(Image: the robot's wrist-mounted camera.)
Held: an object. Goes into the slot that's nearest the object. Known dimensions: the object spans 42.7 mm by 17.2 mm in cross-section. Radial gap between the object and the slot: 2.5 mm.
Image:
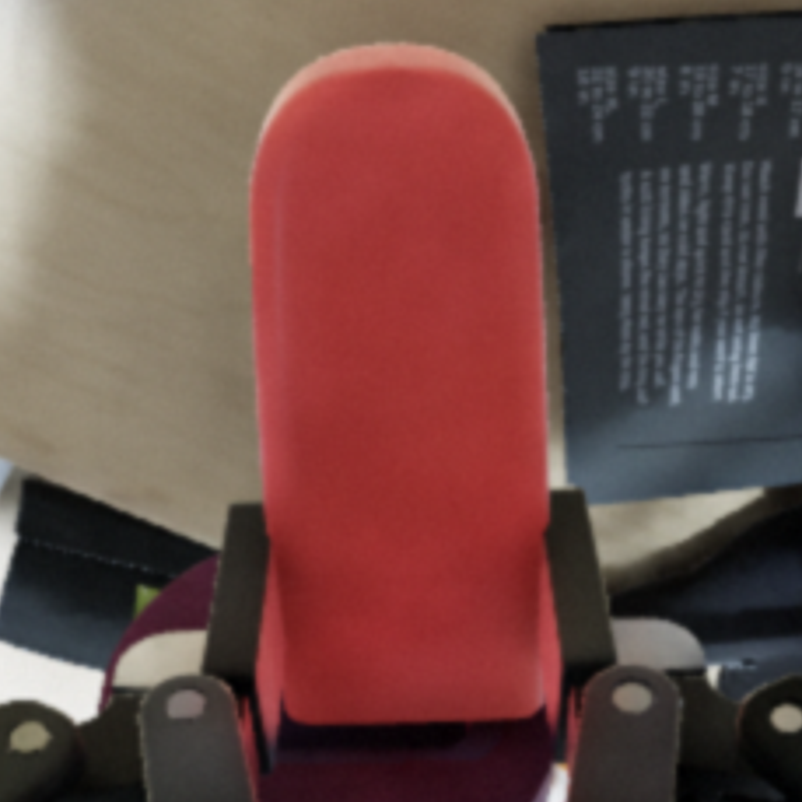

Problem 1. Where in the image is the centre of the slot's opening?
[327, 694]
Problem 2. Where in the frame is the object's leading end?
[413, 685]
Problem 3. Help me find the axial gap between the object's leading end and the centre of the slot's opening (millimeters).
1.7 mm
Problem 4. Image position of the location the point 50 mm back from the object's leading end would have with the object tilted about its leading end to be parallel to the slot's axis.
[409, 475]
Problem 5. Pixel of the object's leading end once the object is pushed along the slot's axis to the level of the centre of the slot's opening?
[413, 690]
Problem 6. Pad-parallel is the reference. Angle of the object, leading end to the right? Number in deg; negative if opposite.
0
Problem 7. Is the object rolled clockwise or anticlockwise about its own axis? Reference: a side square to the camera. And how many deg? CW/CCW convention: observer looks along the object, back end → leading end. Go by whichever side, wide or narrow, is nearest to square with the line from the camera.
0°
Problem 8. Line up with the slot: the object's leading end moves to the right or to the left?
Left
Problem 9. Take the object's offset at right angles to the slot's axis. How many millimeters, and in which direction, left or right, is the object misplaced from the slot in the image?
14.5 mm, right
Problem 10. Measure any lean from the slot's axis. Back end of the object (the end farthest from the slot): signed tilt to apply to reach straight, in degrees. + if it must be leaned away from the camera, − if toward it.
-7°
